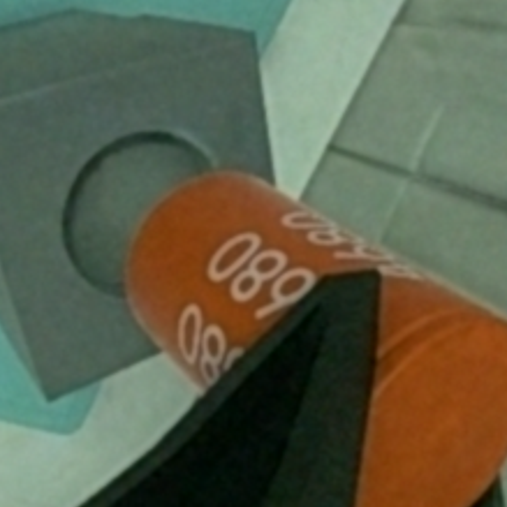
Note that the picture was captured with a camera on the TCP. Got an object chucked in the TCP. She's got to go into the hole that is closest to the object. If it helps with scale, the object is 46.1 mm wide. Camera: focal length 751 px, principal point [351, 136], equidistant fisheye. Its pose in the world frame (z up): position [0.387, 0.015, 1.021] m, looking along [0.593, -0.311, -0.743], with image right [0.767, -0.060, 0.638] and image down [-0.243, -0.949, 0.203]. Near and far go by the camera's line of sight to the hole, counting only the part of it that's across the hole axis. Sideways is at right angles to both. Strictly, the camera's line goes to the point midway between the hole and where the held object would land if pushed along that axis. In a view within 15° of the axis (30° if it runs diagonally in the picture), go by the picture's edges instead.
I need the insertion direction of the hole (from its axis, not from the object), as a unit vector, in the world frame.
[0.00, 0.00, -1.00]
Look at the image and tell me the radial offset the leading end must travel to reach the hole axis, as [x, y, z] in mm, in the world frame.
[1.8, -2.4, 0.0]
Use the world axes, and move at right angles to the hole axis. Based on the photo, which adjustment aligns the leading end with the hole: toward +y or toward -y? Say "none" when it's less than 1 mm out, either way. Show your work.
Move toward the bottom of the picture ≈ 0.3 mm, along [-0.75, -0.66, 0.00]
Move away from the viewer ≈ 3.0 mm, along [0.66, -0.75, 0.00]
y: 0.3 × -0.66 + 3.0 × -0.75 = -2.4 mm
So: -y
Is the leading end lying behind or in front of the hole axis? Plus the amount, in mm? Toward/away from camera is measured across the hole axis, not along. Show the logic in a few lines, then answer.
Leading end at [214, 263], hole at [146, 217]
Gap along the axis ≈ 43.2 mm
Pushed straight in, it lands at [139, 211]
Its miss has a component of 9.0 px toward the viewer
Scale that way ≈ 3.01 px/mm
Offset = 9.0 / 3.01 = 3.0 mm
So: in front, 3.0 mm
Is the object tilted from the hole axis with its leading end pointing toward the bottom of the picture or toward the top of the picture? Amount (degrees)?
up, 4 deg
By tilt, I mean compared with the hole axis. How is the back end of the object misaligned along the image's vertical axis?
Tilted down
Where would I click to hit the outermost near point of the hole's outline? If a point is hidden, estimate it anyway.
[80, 170]
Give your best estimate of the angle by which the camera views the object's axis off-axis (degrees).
37 deg
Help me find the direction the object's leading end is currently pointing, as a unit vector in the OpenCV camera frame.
[-0.60, -0.25, 0.76]
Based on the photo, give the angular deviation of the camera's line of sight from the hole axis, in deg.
31 deg
